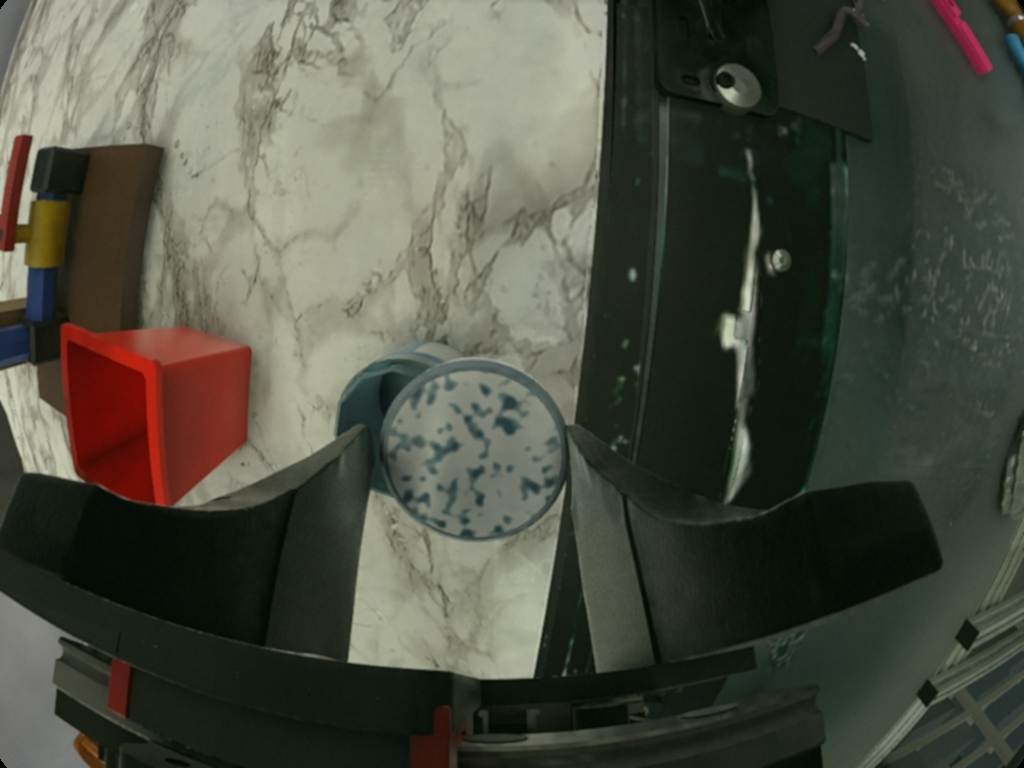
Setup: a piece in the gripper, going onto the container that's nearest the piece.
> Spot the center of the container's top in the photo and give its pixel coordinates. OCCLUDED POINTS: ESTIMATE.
[397, 437]
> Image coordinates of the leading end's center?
[475, 449]
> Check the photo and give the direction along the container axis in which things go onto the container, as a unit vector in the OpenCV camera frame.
[0.06, -0.23, 0.97]
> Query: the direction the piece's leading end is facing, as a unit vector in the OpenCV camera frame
[-0.03, -0.14, 0.99]
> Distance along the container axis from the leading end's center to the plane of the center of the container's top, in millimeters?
18 mm
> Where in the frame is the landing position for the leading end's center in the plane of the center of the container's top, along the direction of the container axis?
[481, 431]
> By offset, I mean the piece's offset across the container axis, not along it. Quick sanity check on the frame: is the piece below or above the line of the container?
Above
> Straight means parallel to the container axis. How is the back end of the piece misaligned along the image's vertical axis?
Tilted up
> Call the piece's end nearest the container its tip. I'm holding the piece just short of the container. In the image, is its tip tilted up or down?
Down
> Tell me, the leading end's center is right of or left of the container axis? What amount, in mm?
Right, 35 mm
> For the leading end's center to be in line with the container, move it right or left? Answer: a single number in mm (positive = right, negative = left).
-35
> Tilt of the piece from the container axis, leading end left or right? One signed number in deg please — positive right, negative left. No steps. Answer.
-5
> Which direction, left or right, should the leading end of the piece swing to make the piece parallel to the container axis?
Right
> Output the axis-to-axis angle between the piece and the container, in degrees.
8 degrees
